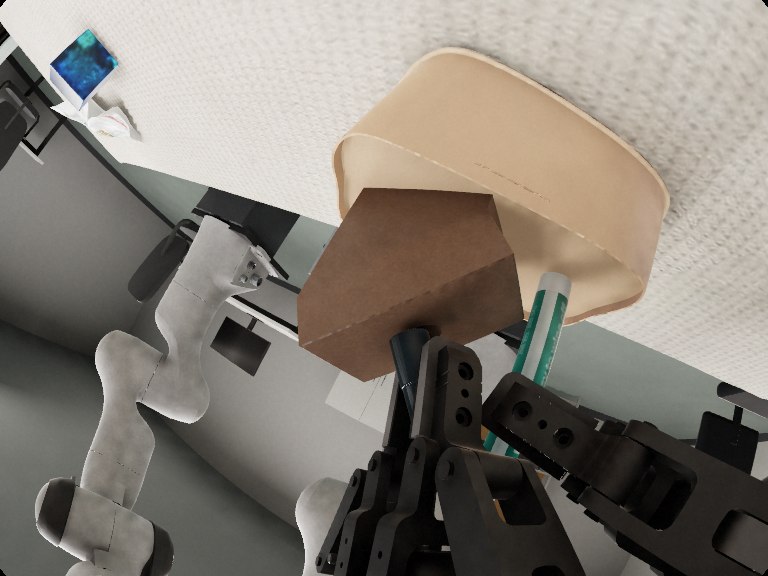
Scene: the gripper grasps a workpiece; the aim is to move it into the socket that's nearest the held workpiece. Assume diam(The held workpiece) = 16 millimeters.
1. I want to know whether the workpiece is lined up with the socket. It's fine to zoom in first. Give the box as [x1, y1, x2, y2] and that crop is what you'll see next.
[350, 270, 470, 390]
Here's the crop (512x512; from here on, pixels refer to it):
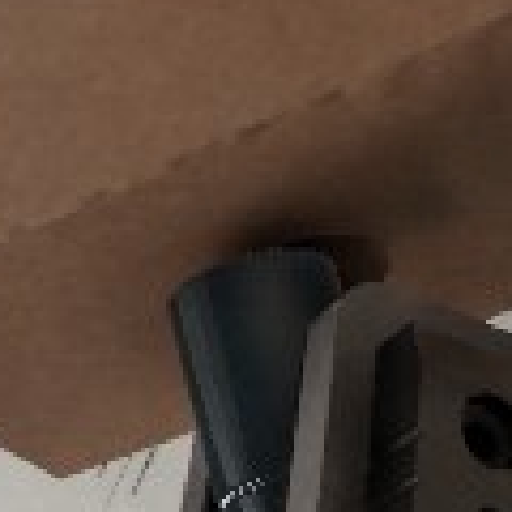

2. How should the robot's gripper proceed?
Tilt the workpiece's tail end 6.9° to the near side, pivoting on its leading end. Move the workpiece 5.4 mm right and 8.2 mm to the far side. Then push it straight in.

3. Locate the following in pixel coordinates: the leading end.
(249, 286)

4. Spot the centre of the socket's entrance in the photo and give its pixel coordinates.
(307, 282)

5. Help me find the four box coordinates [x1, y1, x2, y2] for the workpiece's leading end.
[164, 247, 333, 322]

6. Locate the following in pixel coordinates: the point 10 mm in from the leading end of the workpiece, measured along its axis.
(277, 387)

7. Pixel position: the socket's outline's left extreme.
(222, 305)

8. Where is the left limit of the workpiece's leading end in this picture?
(166, 310)

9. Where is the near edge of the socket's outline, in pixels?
(297, 241)

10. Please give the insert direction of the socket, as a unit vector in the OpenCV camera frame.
[-0.18, -0.78, 0.60]

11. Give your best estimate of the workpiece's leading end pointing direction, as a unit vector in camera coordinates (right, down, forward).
[-0.22, -0.84, 0.50]

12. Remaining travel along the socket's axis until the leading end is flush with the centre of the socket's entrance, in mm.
3.1 mm

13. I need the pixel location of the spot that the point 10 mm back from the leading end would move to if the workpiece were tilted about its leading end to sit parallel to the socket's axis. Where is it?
(274, 383)

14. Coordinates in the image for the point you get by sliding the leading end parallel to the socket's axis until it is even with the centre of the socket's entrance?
(242, 258)
